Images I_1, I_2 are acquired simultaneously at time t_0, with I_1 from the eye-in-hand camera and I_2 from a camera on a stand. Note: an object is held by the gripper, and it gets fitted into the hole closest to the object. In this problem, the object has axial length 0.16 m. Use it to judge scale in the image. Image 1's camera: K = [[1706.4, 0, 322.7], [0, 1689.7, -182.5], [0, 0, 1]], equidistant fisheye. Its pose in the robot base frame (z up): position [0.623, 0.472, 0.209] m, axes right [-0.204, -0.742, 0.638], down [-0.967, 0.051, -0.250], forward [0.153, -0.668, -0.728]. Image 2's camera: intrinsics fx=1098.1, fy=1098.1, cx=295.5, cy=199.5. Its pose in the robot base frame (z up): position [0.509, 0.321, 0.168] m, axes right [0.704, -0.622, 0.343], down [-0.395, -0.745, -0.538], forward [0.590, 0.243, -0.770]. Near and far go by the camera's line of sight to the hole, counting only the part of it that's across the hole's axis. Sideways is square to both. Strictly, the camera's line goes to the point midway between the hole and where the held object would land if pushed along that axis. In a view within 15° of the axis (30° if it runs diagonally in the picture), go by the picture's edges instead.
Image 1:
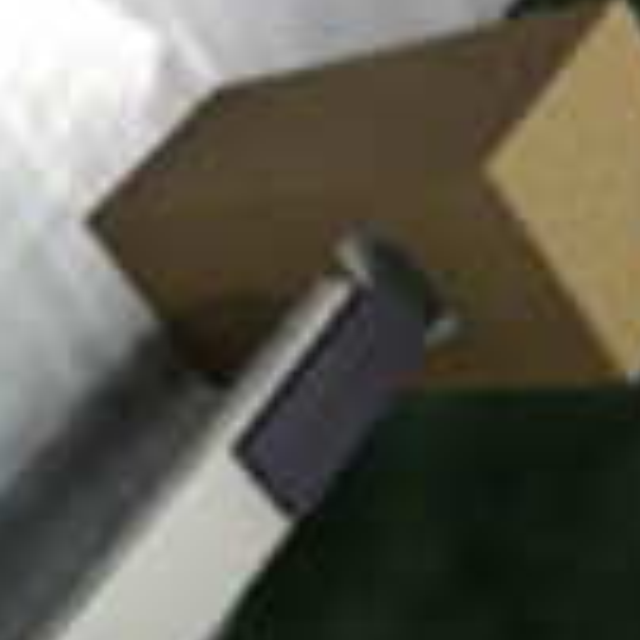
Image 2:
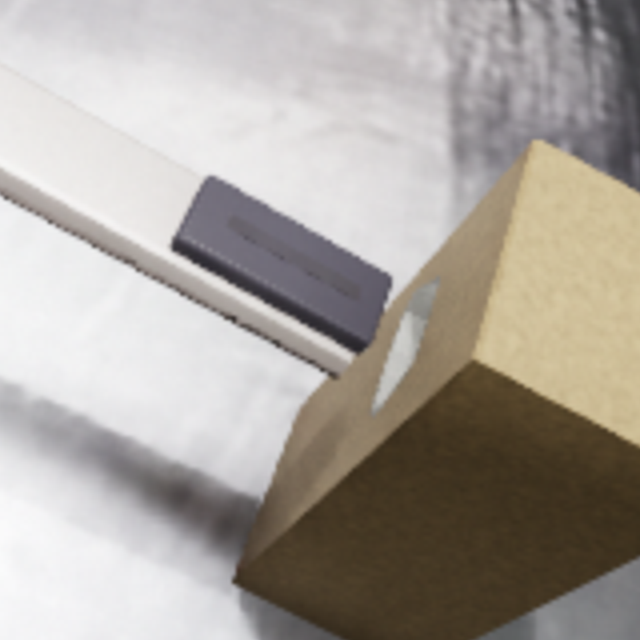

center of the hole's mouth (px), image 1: (396, 287)
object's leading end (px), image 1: (373, 318)
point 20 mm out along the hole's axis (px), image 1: (304, 401)
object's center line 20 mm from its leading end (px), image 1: (286, 435)
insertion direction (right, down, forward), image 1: [0.56, -0.51, 0.66]
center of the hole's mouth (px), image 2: (407, 339)
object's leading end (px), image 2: (370, 323)
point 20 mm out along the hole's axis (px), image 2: (271, 268)
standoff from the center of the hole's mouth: 5.2 mm
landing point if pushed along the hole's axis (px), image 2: (405, 341)
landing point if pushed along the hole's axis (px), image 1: (396, 289)
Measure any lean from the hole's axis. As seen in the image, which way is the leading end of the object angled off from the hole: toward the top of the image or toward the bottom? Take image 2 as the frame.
bottom
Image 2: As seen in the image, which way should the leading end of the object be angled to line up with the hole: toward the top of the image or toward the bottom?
top
